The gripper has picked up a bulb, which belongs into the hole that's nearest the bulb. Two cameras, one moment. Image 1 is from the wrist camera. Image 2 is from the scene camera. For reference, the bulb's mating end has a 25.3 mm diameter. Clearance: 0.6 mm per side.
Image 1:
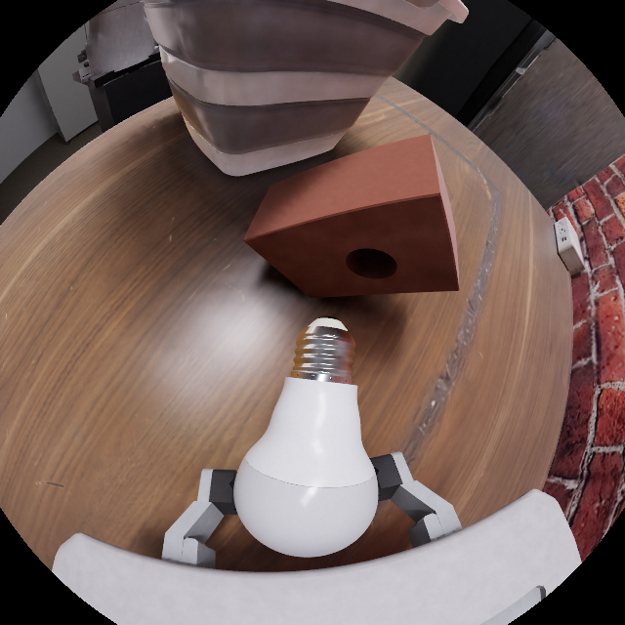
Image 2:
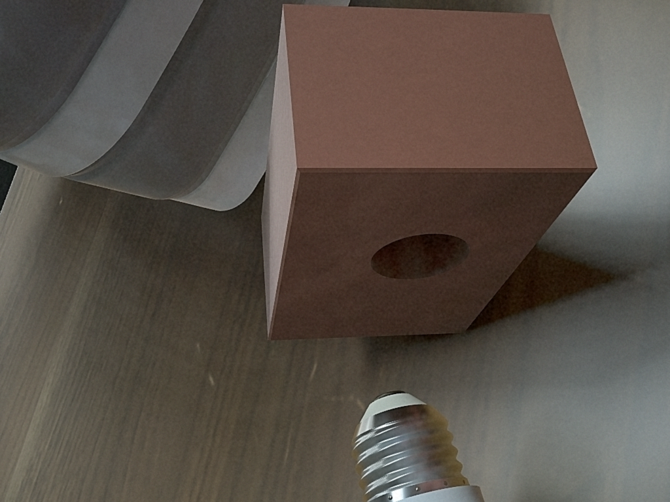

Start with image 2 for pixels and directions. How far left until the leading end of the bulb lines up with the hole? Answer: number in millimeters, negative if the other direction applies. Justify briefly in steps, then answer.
Leading end at (388, 394), hole at (420, 257)
Gap along the axis ≈ 33.6 mm
Pushed straight in, it lands at (372, 275)
Its miss has a component of 49.6 px left
Scale that way ≈ 3.71 px/mm
Offset = 49.6 / 3.71 = 13.4 mm
Answer: -13.4
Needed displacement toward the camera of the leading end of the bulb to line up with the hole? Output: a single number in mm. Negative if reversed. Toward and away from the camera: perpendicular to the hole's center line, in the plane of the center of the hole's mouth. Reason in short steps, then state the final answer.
Image 2: leading end at (388, 394), hole at (420, 257)
Image 1: leading end at (329, 317), hole at (371, 264)
Let g be the gap along the axis, d the offset away from image 2's camera, and s the offset to the right in image 2
s ≈ -13.4 mm
In image 2 it looks 33.0 mm out along the axis: 0.9 g + 0.43 d + 0.02 s = 33.0
In image 1 it looks -14.1 mm across the axis (right is positive): -0.73 d + 0.68 s = -14.1
Solving: g = 33.7 mm, d = 6.8 mm
Answer: +6.8
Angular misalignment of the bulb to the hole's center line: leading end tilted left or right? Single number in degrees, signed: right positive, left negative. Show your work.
Leading end at (388, 394)
20 mm back along its center line: (409, 472)
If it were straight, that would be at (398, 474)
The difference has a component of 11.4 px right
At about 4.14 px/mm, that's 11.4 / 4.14 = 2.8 mm
Its rear end leans asin(2.8 / 20) = 8° that way, so its leading end points left
Answer: -8
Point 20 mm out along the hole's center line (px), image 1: (365, 300)
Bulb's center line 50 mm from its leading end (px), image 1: (314, 434)
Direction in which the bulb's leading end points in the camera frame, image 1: [0.13, -0.95, 0.28]
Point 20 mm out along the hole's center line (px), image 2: (431, 328)
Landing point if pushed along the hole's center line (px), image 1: (343, 254)
